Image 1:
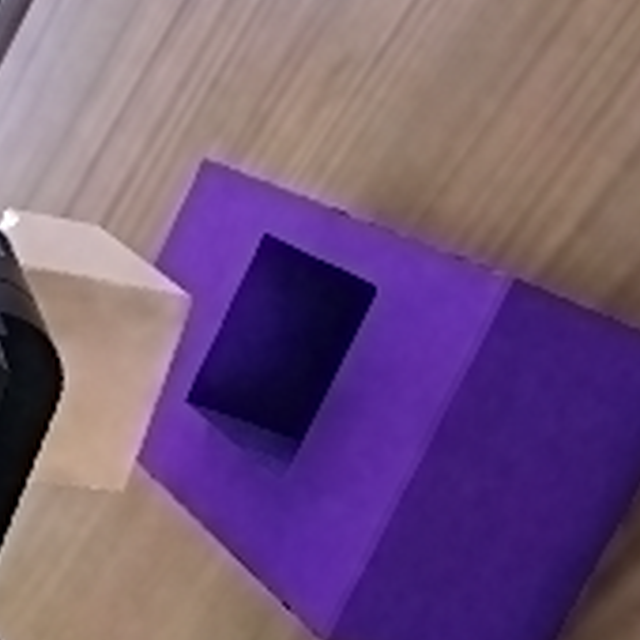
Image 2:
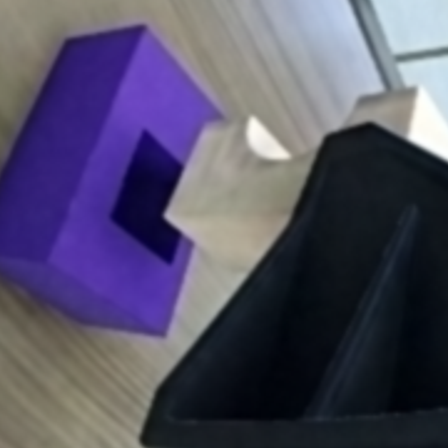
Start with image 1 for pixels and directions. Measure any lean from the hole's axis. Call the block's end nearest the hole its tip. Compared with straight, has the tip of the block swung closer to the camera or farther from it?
farther
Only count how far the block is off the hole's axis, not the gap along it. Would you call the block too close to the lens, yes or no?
Yes
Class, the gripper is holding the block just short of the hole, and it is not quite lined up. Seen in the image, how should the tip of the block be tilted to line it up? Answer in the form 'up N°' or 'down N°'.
down 8.1°
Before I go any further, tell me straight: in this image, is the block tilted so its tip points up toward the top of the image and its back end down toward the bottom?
Yes
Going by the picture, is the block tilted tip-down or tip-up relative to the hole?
tip-up
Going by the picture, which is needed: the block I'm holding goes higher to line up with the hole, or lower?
higher
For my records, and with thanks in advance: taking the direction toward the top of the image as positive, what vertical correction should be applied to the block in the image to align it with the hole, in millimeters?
+8.5 mm
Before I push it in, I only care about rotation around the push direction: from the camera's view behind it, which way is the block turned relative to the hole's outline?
Clockwise
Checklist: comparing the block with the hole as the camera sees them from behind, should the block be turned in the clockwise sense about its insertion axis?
No
